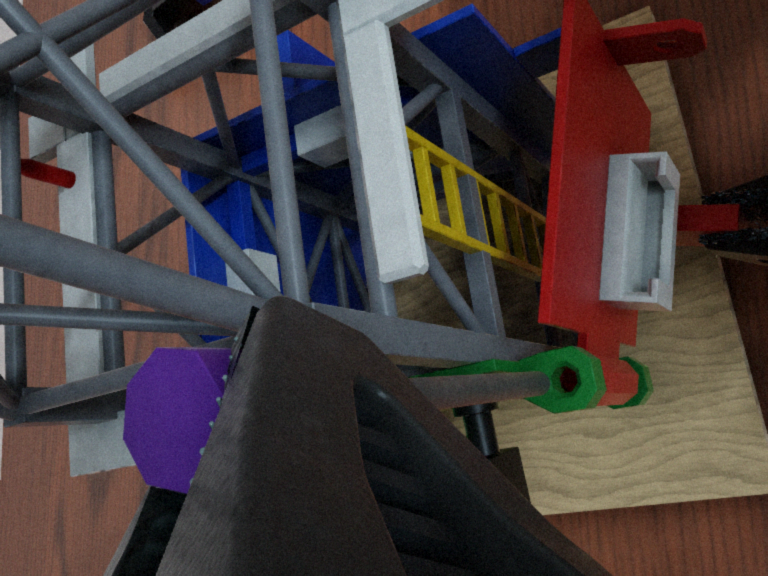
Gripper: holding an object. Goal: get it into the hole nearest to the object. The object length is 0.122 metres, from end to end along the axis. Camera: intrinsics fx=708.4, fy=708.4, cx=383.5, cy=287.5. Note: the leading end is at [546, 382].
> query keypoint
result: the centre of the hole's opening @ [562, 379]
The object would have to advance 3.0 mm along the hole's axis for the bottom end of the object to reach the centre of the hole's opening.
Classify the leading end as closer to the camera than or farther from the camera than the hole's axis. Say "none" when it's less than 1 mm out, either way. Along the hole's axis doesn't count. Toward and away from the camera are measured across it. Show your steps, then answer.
Leading end at [546, 382], hole at [562, 379]
Gap along the axis ≈ 3.0 mm
Pushed straight in, it lands at [549, 382]
Its miss has a component of 12.4 px farther from the camera
Scale that way ≈ 3.85 px/mm
Offset = 12.4 / 3.85 = 3.2 mm
Answer: Farther
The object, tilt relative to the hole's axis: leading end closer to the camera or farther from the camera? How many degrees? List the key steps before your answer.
If it were straight, the object would be seen about 18° from end-on
It's seen about 19° from end-on
Its tail end leans 19 - 18 = 1° farther from the camera, so its leading end points closer to the camera
Answer: 1 deg closer
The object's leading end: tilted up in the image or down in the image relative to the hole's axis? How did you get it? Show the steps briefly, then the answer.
Leading end at [546, 382]
50 mm back along its center line: [460, 390]
If it were straight, that would be at [462, 379]
The difference has a component of 11.9 px down in the image
At about 5.23 px/mm, that's 11.9 / 5.23 = 2.3 mm
Its tail end leans asin(2.3 / 50) = 3° that way, so its leading end points up in the image
Answer: Up
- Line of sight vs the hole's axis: 17 deg
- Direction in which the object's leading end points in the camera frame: [0.52, 0.08, 0.85]
